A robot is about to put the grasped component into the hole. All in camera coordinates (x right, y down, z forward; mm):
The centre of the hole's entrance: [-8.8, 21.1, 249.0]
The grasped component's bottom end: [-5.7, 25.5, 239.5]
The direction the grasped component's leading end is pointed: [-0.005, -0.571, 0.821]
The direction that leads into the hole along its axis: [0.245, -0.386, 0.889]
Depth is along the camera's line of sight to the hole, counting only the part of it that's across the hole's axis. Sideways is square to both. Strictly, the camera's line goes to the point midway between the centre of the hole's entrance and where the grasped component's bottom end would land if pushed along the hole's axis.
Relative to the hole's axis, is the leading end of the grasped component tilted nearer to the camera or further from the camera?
Nearer

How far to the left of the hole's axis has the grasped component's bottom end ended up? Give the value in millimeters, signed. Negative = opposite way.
-5.1

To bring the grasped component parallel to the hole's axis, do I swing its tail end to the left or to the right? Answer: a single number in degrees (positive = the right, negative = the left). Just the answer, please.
-18
